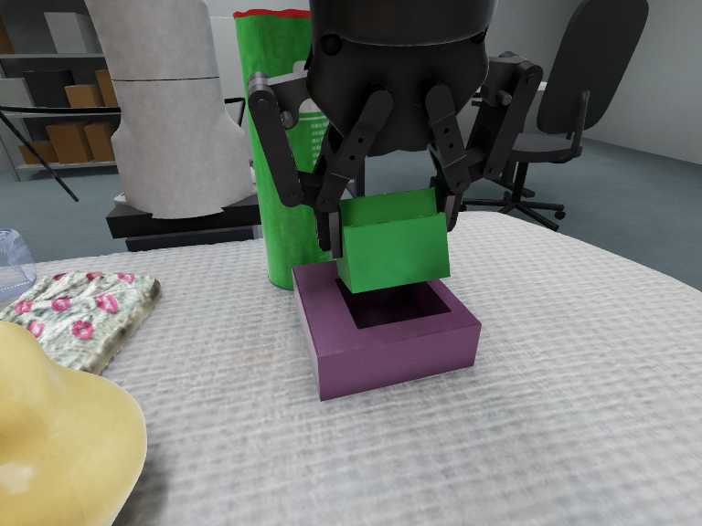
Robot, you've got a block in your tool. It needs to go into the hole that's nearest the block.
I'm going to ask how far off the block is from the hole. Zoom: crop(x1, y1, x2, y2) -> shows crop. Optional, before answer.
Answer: crop(270, 160, 480, 370)
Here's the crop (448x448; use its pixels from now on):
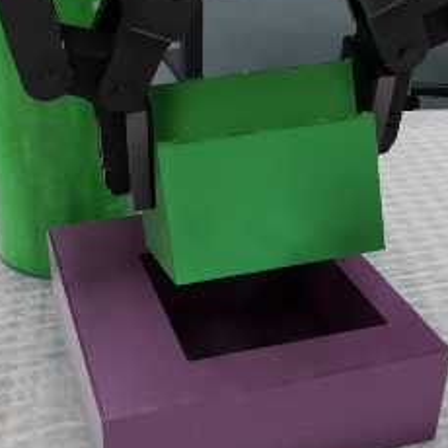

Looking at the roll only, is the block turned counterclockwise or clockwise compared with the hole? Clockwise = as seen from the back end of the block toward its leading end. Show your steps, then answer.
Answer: Across its leading end, its midline runs from (159, 263) to (346, 232)
Matched to the hole, that would run from (160, 265) to (343, 231)
So it's rolled about 5° clockwise
So: Clockwise

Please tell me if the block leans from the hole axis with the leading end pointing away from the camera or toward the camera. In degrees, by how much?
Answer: Toward, 18°

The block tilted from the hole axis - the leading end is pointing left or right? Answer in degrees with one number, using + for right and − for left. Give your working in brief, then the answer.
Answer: Leading end at (254, 247)
50 mm back along its center line: (235, 86)
If it were straight, that would be at (261, 94)
The difference has a component of 27.0 px left
At about 3.46 px/mm, that's 27.0 / 3.46 = 7.8 mm
Its back end leans asin(7.8 / 50) = 9° that way, so its leading end points right
So: 9

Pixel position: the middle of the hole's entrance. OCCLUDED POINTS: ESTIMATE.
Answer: (254, 286)

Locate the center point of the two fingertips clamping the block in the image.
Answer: (247, 169)

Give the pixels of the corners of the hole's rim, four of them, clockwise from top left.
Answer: (138, 254), (305, 228), (388, 323), (188, 361)

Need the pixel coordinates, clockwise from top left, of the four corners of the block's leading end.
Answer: (146, 246), (315, 218), (386, 249), (175, 285)

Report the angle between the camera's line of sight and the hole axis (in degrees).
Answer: 56°

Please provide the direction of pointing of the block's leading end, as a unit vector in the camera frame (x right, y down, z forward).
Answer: [0.13, 0.98, 0.17]

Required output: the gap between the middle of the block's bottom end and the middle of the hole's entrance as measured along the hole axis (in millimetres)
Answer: 14.4 mm

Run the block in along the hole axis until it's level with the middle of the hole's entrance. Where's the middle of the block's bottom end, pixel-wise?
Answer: (252, 286)
